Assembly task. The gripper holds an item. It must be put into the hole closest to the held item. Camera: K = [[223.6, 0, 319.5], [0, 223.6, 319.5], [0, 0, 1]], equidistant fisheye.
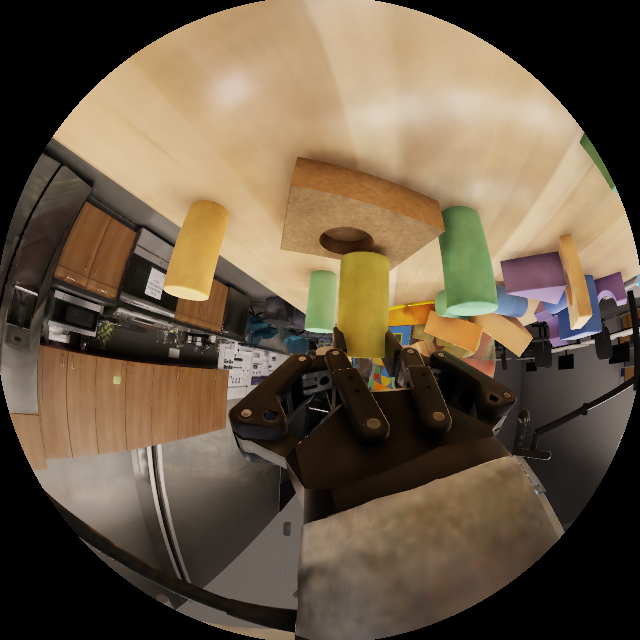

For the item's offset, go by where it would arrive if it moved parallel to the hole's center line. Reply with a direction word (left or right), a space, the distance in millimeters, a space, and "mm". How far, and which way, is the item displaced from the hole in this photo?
right 14 mm

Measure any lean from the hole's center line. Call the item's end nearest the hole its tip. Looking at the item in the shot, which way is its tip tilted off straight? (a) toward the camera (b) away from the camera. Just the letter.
a

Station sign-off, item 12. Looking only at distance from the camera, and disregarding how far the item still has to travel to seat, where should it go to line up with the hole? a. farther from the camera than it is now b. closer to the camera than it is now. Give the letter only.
b

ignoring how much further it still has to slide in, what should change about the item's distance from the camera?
make it closer
